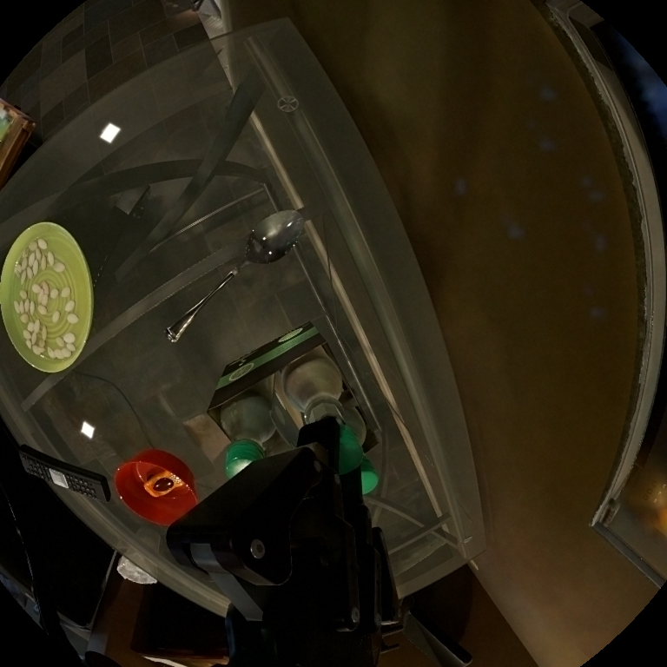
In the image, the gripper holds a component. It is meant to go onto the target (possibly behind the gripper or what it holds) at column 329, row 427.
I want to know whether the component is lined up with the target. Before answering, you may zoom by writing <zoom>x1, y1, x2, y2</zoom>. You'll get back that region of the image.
<zoom>270, 400, 370, 500</zoom>
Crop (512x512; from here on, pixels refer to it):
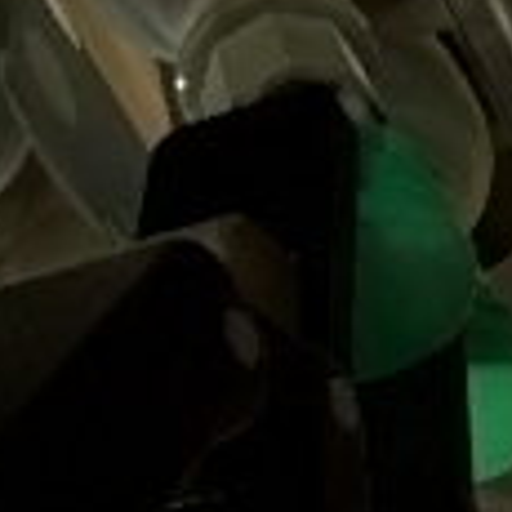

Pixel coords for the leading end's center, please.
[331, 209]

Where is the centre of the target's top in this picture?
[303, 139]

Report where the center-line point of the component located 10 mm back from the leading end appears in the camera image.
[352, 265]

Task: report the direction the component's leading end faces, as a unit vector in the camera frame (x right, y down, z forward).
[-0.22, -0.30, 0.93]

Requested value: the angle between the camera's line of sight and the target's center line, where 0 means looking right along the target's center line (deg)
34.2

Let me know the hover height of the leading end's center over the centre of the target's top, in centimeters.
0.8

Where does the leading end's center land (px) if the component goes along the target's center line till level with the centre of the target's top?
[316, 170]

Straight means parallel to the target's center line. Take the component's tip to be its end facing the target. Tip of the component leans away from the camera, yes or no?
No

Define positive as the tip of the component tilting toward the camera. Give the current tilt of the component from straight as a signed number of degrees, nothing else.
3.8

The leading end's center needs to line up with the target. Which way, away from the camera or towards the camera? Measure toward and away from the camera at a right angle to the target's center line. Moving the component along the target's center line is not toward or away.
towards
